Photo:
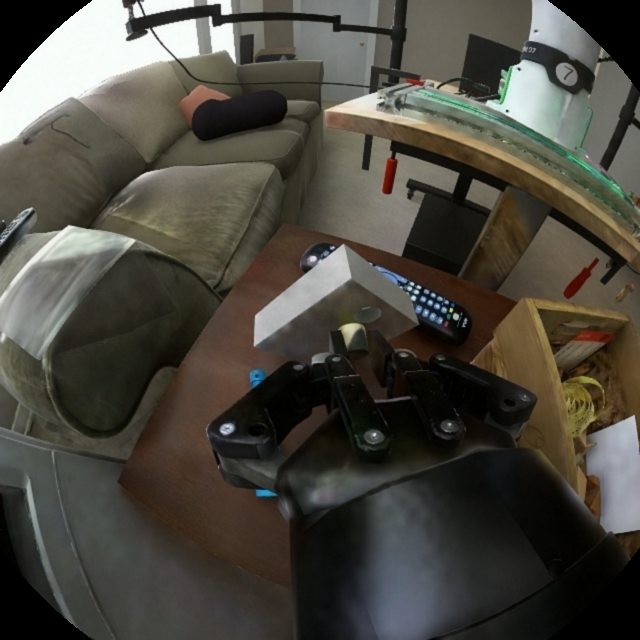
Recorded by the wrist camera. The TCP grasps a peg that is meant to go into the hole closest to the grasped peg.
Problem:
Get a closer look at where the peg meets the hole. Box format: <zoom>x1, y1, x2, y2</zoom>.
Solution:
<zoom>290, 280, 420, 410</zoom>
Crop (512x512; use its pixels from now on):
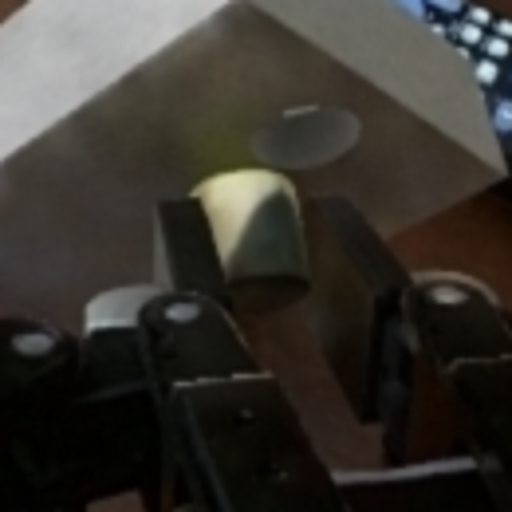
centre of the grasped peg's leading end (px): (240, 192)
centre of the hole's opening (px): (305, 138)
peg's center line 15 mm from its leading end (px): (252, 273)
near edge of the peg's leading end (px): (233, 167)
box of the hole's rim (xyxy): [249, 105, 360, 169]
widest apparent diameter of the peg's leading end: 108 px
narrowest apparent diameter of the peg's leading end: 48 px
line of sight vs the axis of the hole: 57.9°
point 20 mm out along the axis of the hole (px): (327, 241)
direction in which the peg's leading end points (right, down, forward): [-0.08, -0.87, 0.48]
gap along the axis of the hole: 7 mm
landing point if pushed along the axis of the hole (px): (234, 159)
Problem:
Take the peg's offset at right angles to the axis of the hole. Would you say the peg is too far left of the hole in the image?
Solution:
Yes
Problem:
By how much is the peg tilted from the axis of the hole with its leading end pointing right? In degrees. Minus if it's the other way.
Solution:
1.3
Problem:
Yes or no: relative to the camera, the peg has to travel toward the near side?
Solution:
Yes
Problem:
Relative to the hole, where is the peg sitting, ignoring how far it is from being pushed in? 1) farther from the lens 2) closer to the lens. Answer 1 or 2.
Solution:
1
